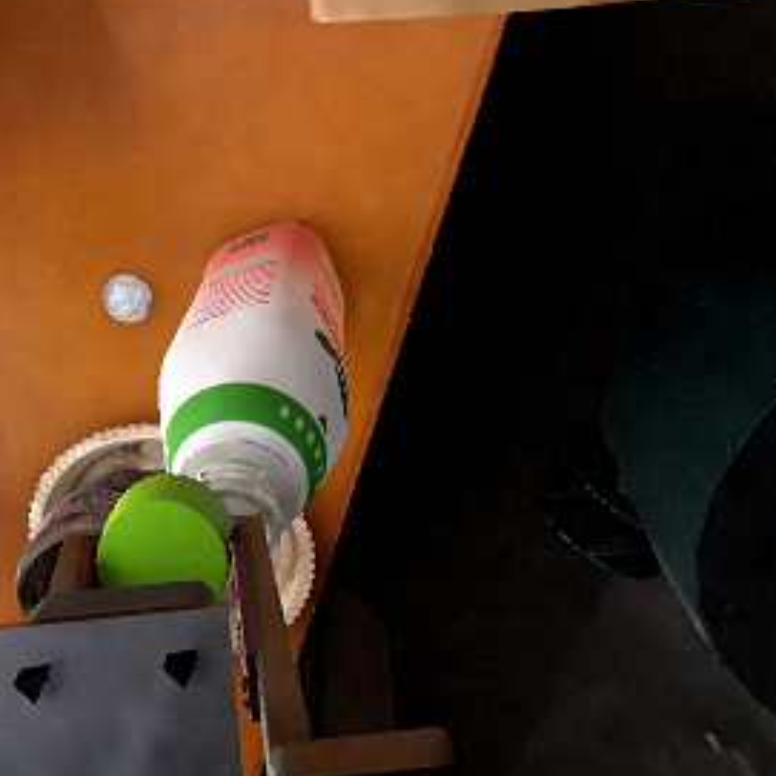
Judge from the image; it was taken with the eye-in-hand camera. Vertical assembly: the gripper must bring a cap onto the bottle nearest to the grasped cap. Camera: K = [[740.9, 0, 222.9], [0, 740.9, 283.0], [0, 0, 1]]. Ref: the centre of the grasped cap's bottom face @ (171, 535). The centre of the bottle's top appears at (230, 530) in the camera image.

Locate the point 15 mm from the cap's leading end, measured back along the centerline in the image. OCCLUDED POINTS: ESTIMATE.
(163, 562)
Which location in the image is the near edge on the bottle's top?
(240, 491)
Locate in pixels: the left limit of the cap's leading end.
(110, 519)
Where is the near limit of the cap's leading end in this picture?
(186, 474)
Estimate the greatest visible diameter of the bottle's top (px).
96 px
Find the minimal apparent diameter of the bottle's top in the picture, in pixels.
78 px
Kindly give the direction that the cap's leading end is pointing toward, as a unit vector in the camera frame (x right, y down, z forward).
[0.06, -0.07, 1.00]
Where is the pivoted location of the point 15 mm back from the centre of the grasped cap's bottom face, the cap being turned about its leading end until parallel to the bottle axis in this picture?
(159, 579)
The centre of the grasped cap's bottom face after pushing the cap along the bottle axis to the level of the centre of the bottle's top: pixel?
(178, 513)
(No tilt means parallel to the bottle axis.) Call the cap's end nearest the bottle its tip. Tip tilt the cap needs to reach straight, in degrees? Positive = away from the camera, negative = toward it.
-17.3°
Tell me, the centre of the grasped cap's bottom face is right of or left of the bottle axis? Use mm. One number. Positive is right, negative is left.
-14
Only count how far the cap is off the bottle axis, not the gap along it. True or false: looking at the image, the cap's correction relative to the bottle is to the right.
True
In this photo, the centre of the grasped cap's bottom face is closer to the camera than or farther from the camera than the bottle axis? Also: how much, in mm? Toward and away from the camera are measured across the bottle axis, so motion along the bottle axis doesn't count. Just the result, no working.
Closer, 1 mm
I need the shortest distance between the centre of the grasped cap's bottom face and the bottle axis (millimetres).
14 mm
